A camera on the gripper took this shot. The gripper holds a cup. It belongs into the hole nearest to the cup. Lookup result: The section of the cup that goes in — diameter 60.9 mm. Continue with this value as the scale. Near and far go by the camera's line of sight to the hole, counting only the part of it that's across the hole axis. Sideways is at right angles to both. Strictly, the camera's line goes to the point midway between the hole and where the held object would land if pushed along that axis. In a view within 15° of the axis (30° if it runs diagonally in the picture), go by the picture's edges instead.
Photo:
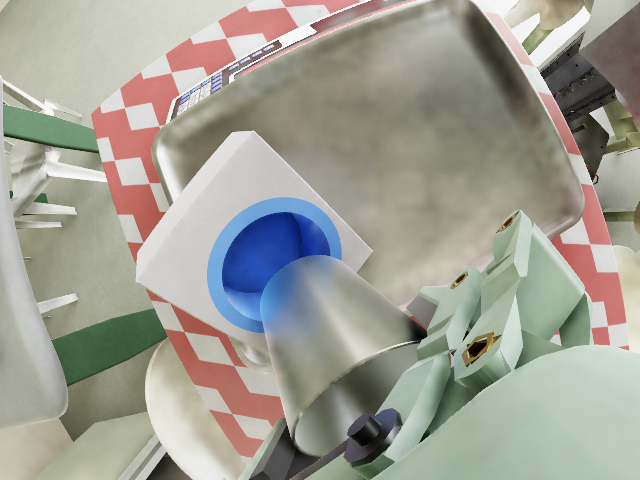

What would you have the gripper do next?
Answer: Swing the cup's rear end 9.9° up in the image, pivoting on its leading end. Shift the cup 19 mm towards the camera. Then push it straight in.
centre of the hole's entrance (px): x=279, y=270
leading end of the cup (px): x=309, y=299
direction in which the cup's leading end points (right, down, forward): [-0.37, -0.41, 0.83]
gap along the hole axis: 11 mm
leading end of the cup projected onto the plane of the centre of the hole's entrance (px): x=299, y=290
